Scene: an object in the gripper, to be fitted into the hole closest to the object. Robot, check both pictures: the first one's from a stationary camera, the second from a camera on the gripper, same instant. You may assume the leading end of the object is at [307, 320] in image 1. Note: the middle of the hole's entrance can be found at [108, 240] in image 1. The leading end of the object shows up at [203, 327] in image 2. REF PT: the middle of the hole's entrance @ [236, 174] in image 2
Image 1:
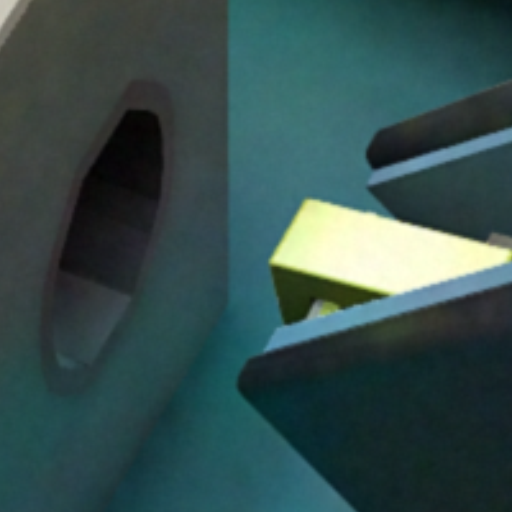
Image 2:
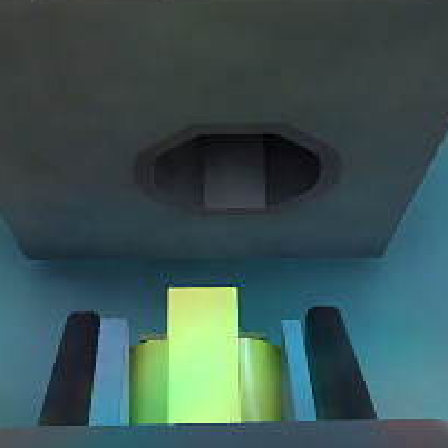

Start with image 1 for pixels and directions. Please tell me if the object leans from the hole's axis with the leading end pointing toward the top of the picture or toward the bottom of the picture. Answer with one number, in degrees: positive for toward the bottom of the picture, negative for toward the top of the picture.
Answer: 6

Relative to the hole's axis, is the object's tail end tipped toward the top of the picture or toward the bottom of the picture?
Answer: up

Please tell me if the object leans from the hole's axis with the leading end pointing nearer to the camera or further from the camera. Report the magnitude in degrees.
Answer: 8 degrees further

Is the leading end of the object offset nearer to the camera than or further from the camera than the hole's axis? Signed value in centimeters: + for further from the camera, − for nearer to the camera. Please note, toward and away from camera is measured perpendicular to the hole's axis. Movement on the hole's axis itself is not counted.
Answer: -0.76

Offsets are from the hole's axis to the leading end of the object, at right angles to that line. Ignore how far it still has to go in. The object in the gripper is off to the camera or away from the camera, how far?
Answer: To the camera, 7.6 mm.

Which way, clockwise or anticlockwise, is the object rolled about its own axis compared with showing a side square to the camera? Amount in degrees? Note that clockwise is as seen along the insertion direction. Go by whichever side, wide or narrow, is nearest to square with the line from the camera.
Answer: 35 degrees clockwise
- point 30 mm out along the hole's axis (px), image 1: [405, 356]
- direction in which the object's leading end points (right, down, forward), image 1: [-0.87, -0.23, 0.43]
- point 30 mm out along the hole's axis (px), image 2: [239, 398]
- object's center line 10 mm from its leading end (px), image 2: [204, 405]
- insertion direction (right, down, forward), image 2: [0.00, -0.97, 0.25]
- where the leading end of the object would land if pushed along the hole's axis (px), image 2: [203, 158]
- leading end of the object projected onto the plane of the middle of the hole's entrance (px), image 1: [85, 233]
